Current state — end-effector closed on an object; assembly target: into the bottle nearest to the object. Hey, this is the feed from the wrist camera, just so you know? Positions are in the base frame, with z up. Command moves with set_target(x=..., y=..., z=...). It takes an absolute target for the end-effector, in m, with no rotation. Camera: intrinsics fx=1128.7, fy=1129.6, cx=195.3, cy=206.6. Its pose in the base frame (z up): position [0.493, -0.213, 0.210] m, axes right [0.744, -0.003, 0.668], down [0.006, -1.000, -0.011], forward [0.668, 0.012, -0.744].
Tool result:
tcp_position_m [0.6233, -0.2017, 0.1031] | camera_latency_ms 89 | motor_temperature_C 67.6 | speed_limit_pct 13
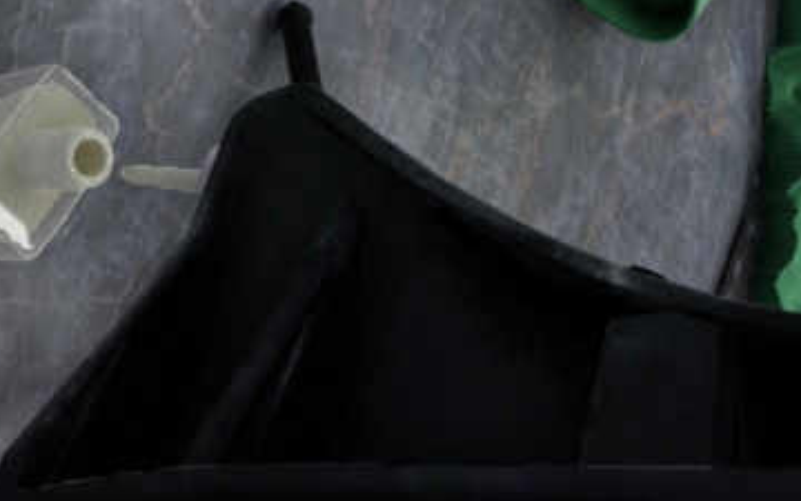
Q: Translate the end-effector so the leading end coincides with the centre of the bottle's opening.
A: set_target(x=0.6210, y=-0.1988, z=0.0957)
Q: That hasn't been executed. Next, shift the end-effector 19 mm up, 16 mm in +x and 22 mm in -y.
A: set_target(x=0.6393, y=-0.2237, z=0.1221)
